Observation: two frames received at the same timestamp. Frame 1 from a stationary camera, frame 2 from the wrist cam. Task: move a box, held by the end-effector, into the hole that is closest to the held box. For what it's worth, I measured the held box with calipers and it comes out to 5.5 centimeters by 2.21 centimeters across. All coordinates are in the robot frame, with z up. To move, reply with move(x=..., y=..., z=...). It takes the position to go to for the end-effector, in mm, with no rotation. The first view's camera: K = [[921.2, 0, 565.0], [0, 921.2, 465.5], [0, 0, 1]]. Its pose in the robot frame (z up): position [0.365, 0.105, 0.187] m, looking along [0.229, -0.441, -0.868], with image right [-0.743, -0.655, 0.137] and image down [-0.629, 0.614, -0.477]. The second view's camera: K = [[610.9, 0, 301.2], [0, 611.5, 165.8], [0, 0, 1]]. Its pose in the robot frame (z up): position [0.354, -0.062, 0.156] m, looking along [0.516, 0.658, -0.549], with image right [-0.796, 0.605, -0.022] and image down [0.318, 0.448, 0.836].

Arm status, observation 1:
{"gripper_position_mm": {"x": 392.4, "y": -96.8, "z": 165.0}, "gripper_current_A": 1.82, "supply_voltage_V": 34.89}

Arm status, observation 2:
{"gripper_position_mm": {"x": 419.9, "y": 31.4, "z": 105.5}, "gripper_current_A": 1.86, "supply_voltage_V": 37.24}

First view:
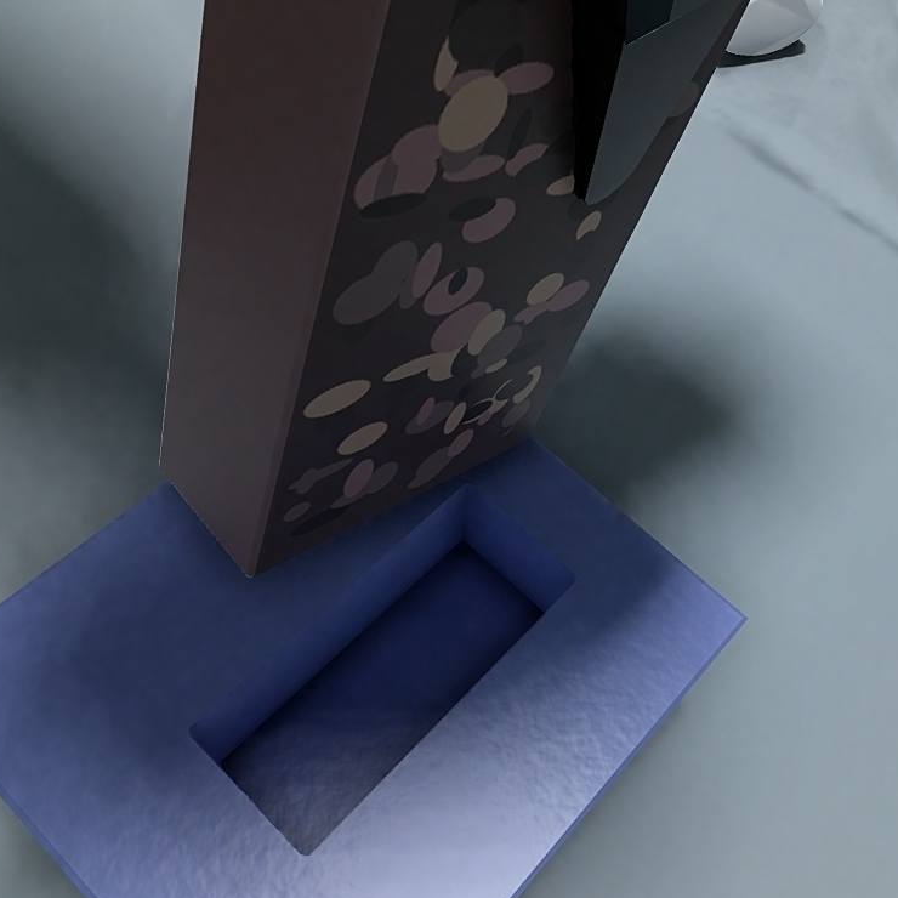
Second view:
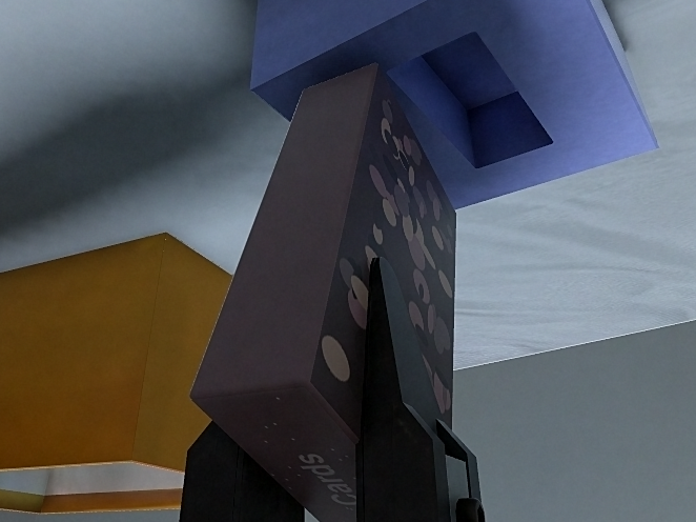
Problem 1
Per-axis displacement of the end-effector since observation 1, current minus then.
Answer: {"x": 27.5, "y": 128.2, "z": -59.5}

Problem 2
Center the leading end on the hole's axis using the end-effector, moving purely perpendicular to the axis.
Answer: move(x=397.2, y=46.5, z=105.5)
